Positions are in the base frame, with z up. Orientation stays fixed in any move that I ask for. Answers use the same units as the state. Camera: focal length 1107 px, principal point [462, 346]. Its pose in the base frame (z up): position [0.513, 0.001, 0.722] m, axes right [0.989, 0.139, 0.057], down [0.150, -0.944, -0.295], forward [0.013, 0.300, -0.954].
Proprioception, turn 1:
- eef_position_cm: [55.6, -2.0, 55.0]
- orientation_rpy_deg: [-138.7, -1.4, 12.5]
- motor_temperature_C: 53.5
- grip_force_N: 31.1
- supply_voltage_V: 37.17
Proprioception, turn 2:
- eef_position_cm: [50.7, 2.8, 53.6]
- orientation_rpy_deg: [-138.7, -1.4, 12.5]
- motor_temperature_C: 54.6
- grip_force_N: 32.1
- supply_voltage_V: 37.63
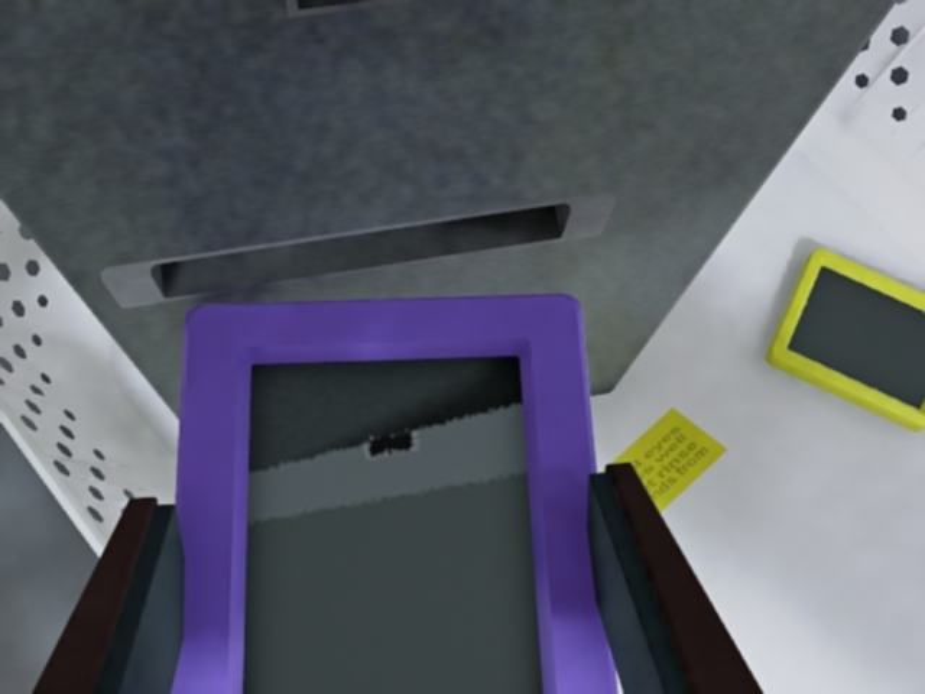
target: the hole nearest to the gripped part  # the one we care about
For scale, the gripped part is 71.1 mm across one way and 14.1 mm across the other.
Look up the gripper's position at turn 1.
[55.6, -2.0, 55.0]
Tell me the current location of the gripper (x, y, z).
[50.7, 2.8, 53.6]
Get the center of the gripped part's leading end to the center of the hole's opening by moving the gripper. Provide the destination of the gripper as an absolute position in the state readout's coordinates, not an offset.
[50.3, 3.5, 54.6]
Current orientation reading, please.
[-138.7, -1.4, 12.5]
